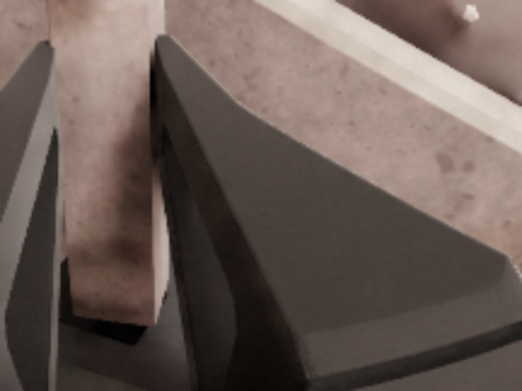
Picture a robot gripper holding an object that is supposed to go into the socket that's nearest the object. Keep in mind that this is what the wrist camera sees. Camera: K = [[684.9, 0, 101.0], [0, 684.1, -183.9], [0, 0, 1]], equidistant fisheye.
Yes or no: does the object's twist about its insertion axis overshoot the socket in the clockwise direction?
No
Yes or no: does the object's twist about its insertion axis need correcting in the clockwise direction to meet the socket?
Yes
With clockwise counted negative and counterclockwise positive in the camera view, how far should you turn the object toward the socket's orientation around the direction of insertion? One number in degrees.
-12°
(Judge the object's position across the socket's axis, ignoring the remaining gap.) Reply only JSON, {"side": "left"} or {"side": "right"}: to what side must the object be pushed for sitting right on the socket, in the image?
{"side": "left"}
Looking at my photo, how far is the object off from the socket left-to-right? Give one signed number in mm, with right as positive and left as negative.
+2 mm
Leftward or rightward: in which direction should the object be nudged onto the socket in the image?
Leftward
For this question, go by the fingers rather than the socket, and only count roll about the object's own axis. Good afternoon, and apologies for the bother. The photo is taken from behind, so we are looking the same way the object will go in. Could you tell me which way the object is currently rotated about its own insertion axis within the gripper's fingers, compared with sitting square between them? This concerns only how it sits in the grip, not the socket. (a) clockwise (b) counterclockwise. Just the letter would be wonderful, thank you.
a
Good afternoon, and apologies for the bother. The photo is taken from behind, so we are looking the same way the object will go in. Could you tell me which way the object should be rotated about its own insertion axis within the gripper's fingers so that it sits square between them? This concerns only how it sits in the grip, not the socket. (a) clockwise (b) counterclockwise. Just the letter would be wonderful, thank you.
b
